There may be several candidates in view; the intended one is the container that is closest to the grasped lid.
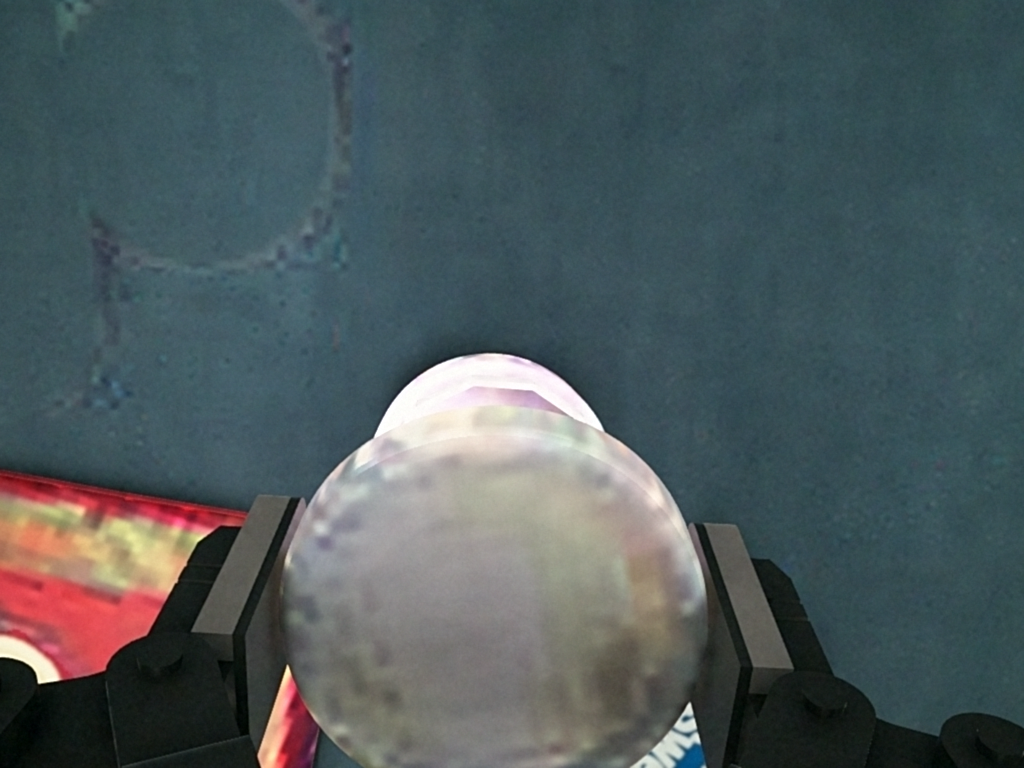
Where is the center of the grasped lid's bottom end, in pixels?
(495, 597)
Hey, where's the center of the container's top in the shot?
(494, 495)
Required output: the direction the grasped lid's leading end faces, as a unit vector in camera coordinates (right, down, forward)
[0.01, -0.32, 0.95]
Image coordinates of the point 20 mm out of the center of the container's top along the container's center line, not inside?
(498, 521)
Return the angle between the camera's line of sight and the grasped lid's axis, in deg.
30
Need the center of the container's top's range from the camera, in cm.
24.0 cm
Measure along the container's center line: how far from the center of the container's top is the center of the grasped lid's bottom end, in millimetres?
86 mm
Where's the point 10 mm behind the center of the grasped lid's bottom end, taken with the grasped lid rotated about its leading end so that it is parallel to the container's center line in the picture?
(498, 624)
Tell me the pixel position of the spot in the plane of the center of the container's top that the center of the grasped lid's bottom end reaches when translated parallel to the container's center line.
(478, 457)
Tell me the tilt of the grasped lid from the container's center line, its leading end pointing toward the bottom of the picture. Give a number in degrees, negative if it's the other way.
-9
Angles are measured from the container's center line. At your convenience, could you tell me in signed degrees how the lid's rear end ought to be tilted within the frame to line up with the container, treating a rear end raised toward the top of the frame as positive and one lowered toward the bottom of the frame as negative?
+9°
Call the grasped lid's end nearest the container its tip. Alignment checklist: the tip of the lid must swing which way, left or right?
left
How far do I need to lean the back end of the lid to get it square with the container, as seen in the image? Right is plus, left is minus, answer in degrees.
4°
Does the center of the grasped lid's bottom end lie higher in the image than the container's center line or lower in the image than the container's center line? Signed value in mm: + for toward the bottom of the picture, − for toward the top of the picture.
-9
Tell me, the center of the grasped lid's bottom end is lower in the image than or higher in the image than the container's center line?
higher
